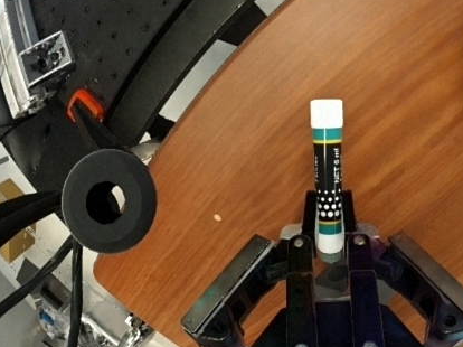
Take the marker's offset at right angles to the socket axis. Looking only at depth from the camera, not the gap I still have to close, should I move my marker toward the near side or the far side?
Toward the far side.
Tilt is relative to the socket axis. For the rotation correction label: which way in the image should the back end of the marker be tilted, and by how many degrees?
Left, 21°
